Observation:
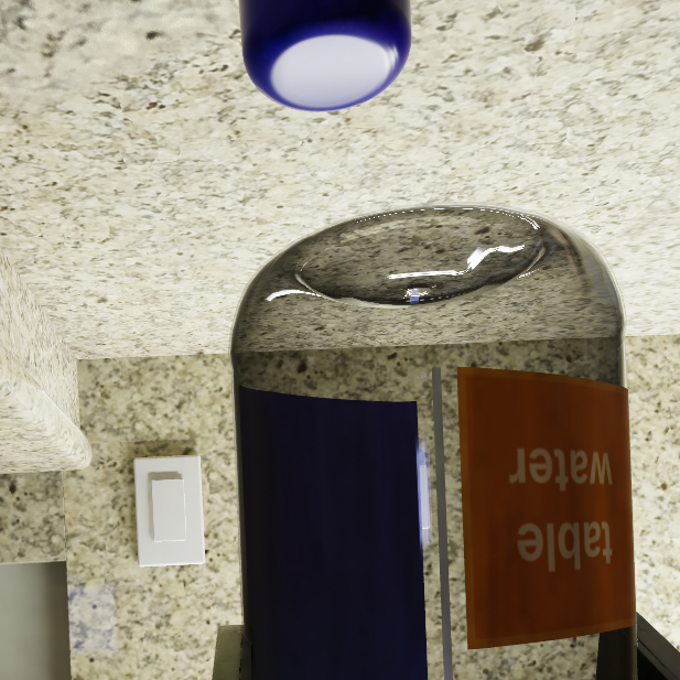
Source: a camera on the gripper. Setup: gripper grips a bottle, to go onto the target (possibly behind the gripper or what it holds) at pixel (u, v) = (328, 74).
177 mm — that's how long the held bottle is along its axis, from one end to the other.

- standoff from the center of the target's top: 34 mm
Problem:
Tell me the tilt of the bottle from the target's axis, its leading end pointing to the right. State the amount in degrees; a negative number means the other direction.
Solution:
1.3
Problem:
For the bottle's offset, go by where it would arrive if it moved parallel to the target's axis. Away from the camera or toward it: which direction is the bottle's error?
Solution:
Away from the camera.
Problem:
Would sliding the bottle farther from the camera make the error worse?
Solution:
Yes
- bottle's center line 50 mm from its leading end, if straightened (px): (434, 532)
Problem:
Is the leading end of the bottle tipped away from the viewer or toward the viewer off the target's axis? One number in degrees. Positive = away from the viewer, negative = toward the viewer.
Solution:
-3.9
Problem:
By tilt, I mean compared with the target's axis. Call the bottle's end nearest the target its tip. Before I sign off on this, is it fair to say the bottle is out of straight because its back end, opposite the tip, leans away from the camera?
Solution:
Yes
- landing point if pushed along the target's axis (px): (405, 77)
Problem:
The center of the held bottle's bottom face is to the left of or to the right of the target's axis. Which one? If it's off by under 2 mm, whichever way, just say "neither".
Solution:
right
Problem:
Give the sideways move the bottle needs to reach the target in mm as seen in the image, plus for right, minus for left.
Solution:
-14 mm
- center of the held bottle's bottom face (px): (417, 258)
